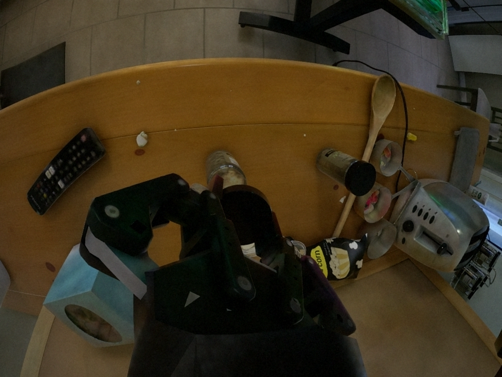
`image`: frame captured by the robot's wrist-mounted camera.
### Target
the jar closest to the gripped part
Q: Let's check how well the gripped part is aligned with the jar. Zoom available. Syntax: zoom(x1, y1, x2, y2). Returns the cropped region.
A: zoom(200, 150, 320, 270)
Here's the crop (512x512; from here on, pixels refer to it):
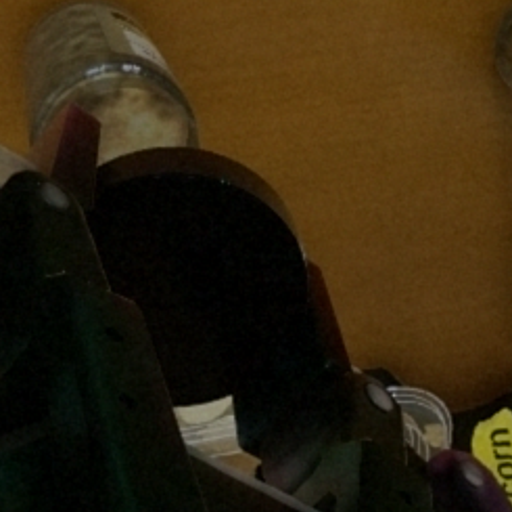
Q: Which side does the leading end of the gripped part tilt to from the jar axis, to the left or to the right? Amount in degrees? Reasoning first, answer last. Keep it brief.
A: Leading end at [171, 267]
10 mm back along its center line: [172, 299]
If it were straight, that would be at [182, 297]
The difference has a component of 10.3 px to the left
At about 6.43 px/mm, that's 10.3 / 6.43 = 1.6 mm
Its rear end leans asin(1.6 / 10) = 9° that way, so its leading end points to the right
So: Right, 9 degrees
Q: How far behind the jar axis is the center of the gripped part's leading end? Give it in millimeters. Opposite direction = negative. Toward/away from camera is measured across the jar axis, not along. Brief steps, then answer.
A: Leading end at [171, 267], jar at [121, 166]
Gap along the axis ≈ 53.8 mm
Pushed straight on, it lands at [126, 147]
Its miss has a component of 15.5 px toward the viewer
Scale that way ≈ 4.24 px/mm
Offset = 15.5 / 4.24 = 3.7 mm
So: -3.7
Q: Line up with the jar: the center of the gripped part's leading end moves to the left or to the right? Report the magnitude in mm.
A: Left, 2.3 mm
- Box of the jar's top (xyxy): [40, 88, 202, 239]
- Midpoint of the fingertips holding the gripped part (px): [166, 220]
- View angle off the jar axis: 24 degrees
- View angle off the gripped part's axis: 30 degrees
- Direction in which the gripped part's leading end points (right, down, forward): [-0.06, -0.40, 0.92]
